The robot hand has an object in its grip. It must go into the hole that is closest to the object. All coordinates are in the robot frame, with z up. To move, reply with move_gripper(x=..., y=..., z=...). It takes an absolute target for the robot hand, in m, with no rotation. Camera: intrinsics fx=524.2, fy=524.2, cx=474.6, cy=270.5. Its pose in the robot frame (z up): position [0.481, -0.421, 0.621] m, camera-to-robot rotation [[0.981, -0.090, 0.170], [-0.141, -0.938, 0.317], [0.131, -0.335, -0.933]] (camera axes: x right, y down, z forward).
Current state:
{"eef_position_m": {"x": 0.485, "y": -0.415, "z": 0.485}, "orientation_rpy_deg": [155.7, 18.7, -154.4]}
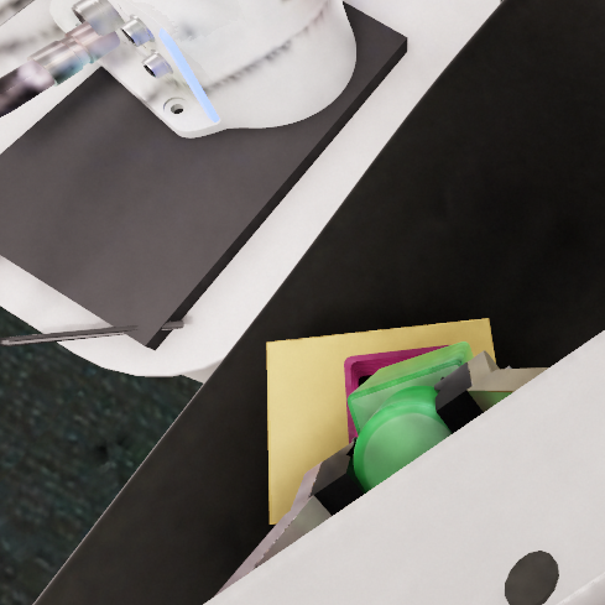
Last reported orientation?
[155.7, 18.7, -154.4]
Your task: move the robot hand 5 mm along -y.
move_gripper(x=0.485, y=-0.420, z=0.485)
